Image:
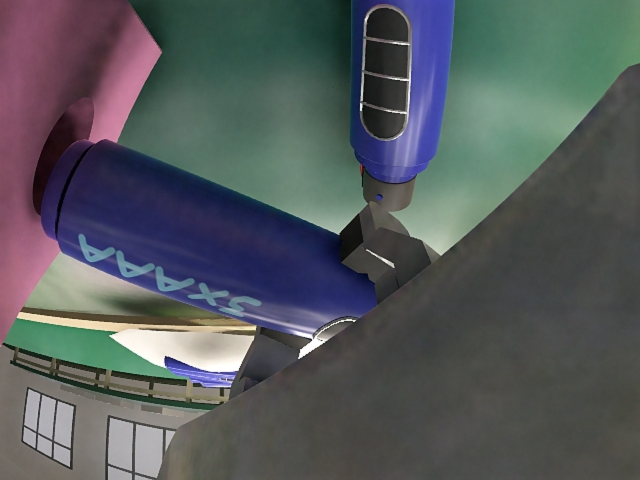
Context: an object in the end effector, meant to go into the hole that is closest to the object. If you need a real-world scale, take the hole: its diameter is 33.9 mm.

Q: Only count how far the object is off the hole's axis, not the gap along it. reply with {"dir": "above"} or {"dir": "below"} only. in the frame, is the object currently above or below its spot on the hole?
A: {"dir": "below"}
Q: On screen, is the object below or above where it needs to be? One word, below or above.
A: below
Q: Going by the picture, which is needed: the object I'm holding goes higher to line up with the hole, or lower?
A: higher
